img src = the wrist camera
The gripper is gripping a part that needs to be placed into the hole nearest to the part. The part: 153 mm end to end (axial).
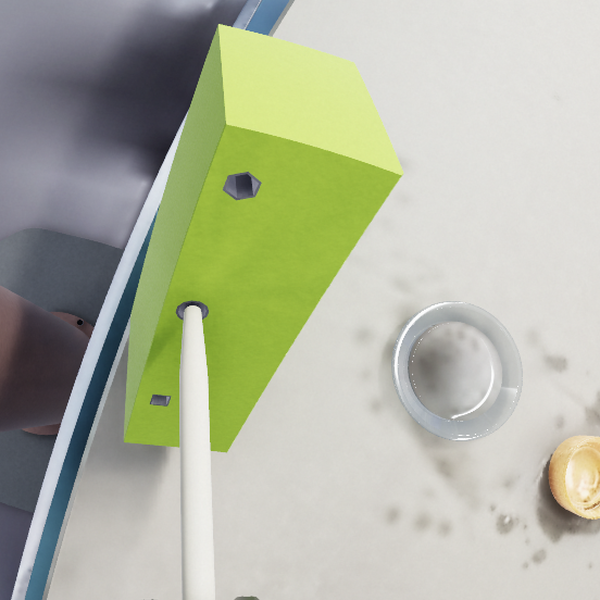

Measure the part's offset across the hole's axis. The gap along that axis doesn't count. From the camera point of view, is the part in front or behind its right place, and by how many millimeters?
In front, 4.1 mm
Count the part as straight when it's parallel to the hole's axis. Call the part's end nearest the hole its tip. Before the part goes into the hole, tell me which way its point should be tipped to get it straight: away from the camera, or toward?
Toward
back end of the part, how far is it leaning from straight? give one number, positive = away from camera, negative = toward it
-5.4°
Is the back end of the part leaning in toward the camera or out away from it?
toward
